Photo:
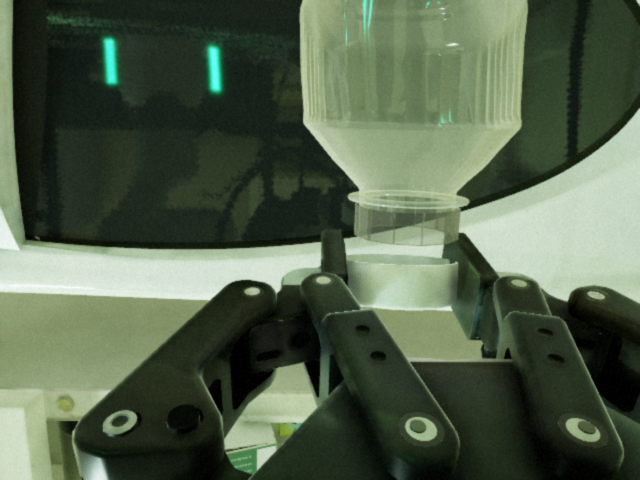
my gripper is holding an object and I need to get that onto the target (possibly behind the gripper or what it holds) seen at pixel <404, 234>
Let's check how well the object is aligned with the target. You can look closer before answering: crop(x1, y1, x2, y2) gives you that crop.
crop(300, 160, 500, 360)
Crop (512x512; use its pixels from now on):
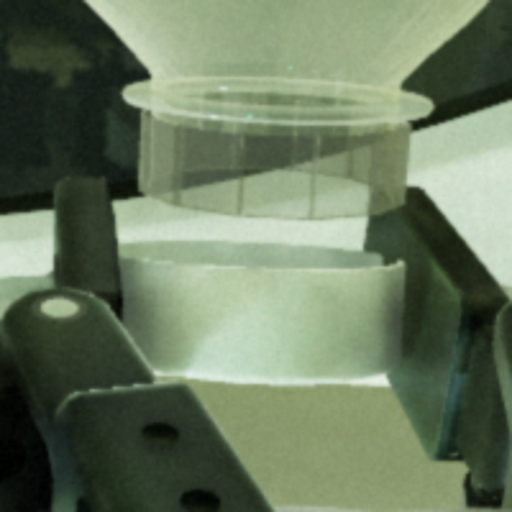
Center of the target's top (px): [268, 190]
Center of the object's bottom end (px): [248, 253]
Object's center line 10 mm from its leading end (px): [245, 327]
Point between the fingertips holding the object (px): [231, 242]
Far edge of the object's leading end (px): [250, 241]
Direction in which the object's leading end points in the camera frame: [0.03, -1.00, -0.05]
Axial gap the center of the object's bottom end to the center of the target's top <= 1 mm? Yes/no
No
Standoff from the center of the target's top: 8.6 mm
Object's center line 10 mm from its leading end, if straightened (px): [244, 324]
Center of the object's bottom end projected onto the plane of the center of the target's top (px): [252, 190]
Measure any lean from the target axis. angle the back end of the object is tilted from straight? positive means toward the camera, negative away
+9°
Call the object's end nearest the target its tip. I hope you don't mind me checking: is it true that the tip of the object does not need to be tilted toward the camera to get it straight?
No
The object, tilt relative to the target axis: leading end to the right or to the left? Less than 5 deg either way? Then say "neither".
neither
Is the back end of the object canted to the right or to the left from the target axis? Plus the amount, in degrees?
1 deg right
